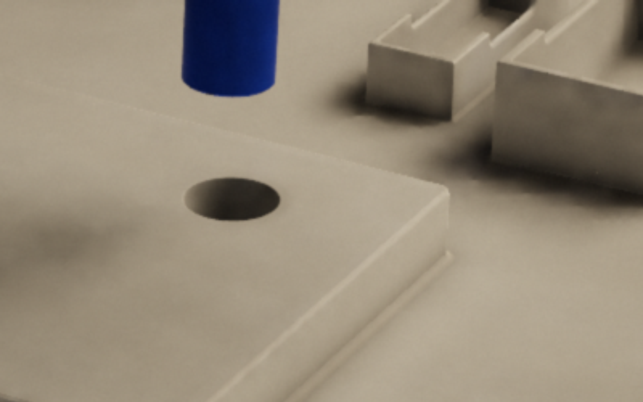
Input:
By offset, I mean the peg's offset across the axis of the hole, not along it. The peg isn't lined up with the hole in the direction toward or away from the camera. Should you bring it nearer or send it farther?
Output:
Farther

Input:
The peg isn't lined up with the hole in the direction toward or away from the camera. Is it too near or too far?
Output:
Too near

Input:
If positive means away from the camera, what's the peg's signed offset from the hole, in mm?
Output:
-2 mm

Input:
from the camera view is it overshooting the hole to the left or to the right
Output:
to the left

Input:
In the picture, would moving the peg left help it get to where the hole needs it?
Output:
No

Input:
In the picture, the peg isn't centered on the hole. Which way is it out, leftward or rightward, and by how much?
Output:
Leftward, 1 mm

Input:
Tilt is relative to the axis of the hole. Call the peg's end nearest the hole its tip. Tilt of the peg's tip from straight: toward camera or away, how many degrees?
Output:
Toward, 4°
